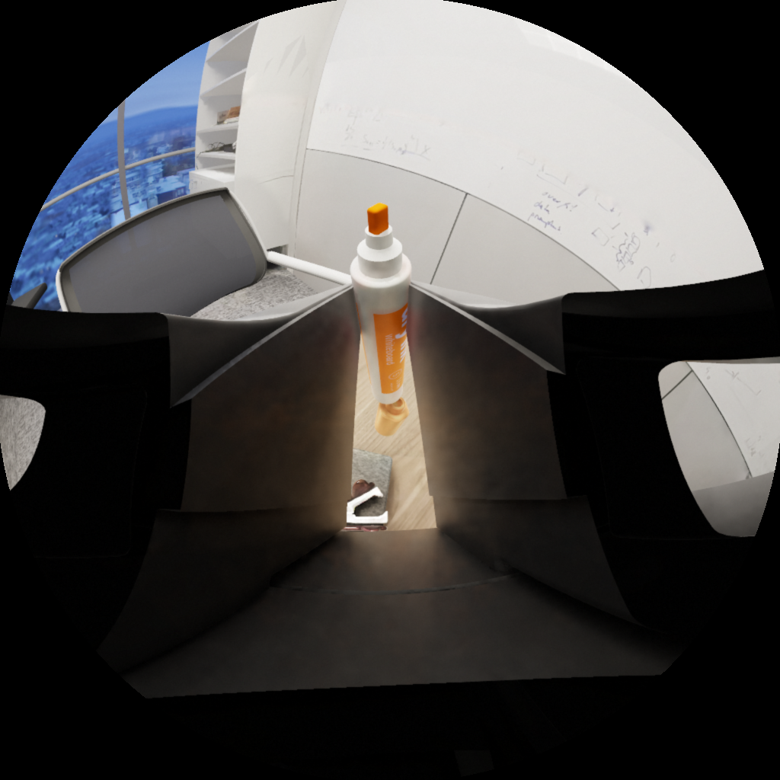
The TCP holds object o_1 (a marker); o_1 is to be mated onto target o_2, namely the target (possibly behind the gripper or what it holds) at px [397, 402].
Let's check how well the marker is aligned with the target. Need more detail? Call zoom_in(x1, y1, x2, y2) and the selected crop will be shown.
zoom_in(340, 340, 440, 440)
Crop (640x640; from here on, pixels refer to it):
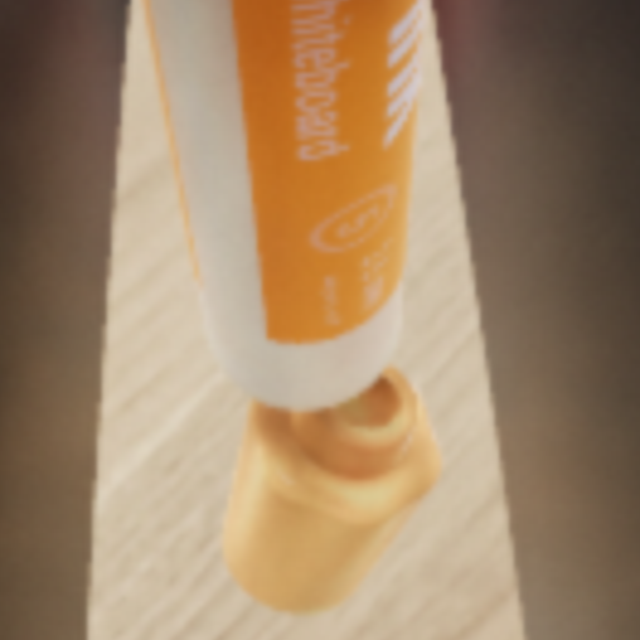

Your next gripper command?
Tilt the marker's rear end 8.3° right and 19.6° away from the camera, pivoting on its lower end. Shift the marker 8 mm right. Then guide it straight on.
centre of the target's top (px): x=365, y=397
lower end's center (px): x=302, y=320
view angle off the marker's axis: 22.5°
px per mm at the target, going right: 10.8
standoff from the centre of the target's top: 6 mm
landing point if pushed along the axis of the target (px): x=286, y=361
